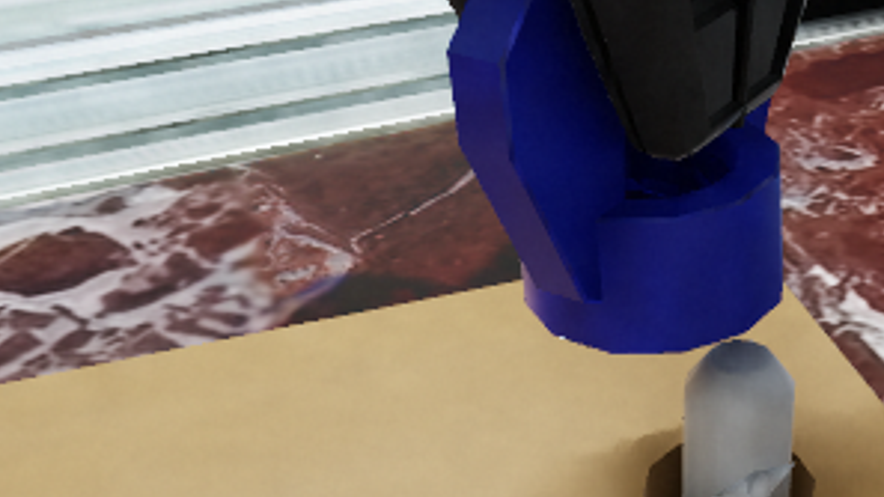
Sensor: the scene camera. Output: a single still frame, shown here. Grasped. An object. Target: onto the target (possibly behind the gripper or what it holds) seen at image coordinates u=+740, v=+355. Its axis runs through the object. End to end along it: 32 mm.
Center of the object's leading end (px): x=657, y=290
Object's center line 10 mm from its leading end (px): x=649, y=183
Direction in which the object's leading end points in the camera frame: [-0.01, 0.86, 0.52]
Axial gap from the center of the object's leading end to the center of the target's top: 2.1 mm
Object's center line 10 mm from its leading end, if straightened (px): x=656, y=186
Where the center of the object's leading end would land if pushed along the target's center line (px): x=657, y=311

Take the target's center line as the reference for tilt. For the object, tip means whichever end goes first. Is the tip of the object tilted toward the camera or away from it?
toward

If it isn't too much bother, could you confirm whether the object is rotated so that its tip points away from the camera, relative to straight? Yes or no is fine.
No

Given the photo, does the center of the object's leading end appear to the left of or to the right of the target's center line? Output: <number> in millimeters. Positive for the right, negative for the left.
-6.9

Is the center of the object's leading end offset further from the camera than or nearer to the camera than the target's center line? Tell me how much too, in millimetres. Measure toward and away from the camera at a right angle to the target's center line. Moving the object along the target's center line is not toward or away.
Further, 6.3 mm

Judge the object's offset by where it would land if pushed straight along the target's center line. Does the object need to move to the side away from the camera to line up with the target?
No

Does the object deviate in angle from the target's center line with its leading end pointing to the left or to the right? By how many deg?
Right, 3.3 deg
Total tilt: 4.3 deg
